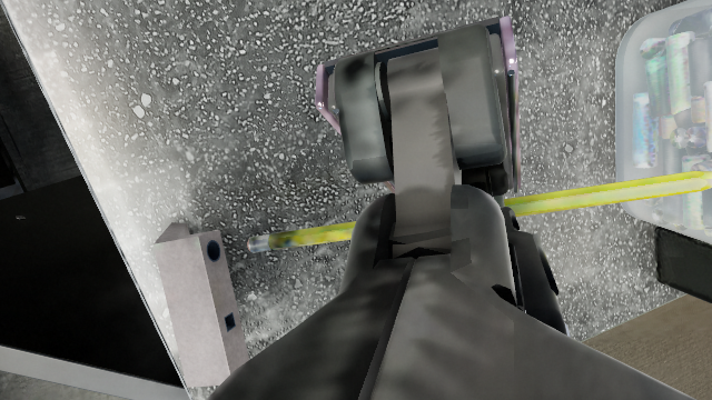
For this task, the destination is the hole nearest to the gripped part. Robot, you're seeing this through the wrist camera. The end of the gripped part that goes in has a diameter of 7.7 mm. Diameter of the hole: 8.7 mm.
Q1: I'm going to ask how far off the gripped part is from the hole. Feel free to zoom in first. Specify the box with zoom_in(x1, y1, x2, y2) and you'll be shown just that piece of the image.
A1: zoom_in(150, 160, 310, 320)
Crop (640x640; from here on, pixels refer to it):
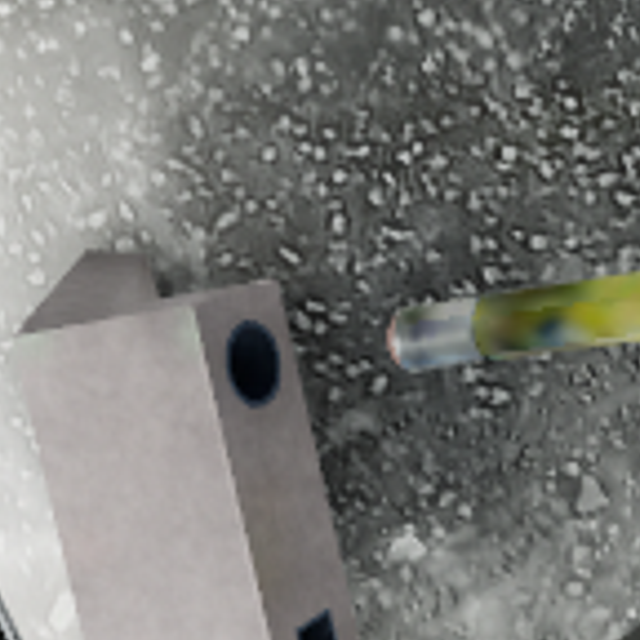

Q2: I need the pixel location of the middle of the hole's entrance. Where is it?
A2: (254, 363)

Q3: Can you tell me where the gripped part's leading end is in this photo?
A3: (400, 343)

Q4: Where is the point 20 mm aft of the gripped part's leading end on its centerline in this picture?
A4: (556, 321)

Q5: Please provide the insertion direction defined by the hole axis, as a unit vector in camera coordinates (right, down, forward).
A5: [-0.94, 0.18, 0.29]

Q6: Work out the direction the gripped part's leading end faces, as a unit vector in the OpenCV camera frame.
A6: [-0.95, 0.15, 0.26]

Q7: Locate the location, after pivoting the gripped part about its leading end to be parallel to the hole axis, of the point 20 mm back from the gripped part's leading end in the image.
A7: (553, 317)

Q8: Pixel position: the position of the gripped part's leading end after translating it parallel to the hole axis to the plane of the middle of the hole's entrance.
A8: (283, 363)

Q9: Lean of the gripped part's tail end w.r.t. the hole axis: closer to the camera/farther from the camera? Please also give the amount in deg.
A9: Farther, 2 deg

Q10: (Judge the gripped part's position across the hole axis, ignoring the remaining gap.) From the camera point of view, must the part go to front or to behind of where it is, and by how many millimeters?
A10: To front, 5 mm

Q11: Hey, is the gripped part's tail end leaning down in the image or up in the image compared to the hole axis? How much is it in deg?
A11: Down, 1 deg

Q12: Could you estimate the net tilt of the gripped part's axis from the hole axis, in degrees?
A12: 2 deg
